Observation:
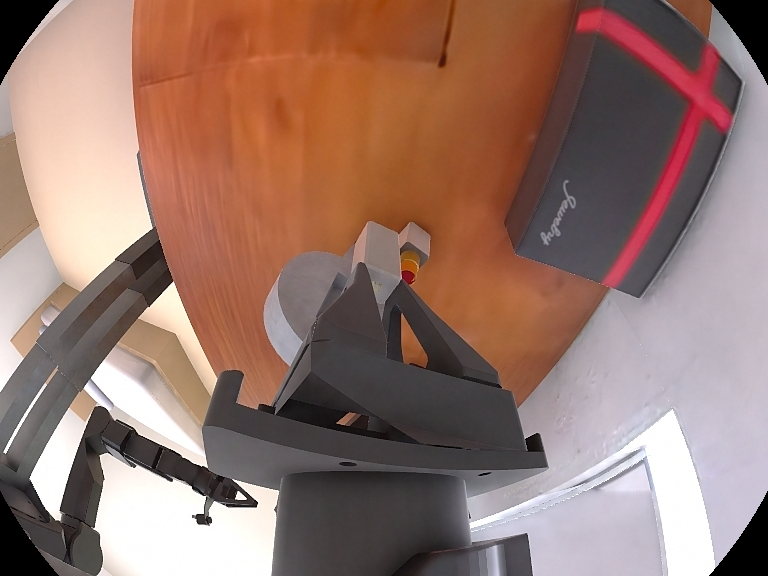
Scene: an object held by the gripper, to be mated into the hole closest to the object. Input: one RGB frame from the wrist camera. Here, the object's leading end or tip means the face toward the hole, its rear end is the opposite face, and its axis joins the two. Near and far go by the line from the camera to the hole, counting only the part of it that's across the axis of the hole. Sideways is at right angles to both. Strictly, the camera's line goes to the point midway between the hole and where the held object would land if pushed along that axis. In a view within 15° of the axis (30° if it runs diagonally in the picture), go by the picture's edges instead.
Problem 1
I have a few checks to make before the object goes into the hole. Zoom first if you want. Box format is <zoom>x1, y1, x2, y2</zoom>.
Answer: <zoom>280, 190, 440, 350</zoom>
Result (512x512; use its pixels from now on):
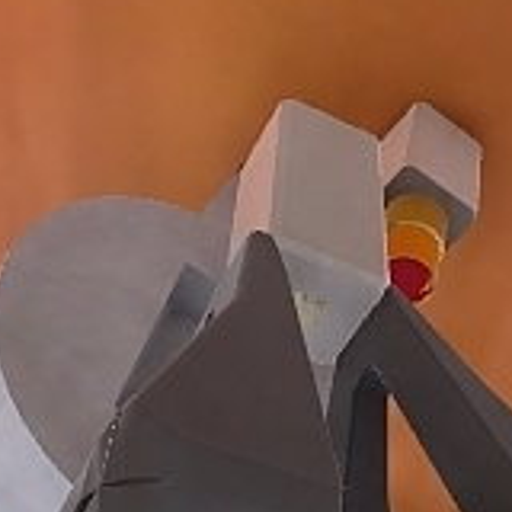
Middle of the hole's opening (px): (201, 361)
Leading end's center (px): (280, 268)
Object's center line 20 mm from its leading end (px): (331, 188)
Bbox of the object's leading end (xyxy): [216, 179, 331, 373]
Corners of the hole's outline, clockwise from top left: (186, 261), (275, 322), (220, 477), (111, 409)
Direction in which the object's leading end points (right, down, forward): [-0.47, 0.66, 0.59]
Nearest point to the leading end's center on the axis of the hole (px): (270, 285)
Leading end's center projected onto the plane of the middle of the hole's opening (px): (212, 344)
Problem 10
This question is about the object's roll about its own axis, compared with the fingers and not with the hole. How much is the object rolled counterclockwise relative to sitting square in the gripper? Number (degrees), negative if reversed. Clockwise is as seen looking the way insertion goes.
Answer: 0
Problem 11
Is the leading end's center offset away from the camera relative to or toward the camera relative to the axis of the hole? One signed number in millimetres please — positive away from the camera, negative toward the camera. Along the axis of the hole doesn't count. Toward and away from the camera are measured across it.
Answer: 5.8
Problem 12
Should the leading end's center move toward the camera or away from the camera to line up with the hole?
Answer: Toward
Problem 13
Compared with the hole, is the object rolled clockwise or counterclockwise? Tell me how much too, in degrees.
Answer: Counterclockwise, 10 degrees
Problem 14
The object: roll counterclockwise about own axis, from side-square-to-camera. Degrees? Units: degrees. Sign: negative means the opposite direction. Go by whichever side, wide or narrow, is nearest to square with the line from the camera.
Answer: 18
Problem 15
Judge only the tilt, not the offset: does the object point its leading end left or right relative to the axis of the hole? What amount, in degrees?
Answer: Right, 8 degrees
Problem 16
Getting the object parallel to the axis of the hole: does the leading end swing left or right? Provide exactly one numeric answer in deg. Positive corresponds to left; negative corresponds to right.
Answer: 8
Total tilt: 8 degrees
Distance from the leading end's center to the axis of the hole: 5.8 mm
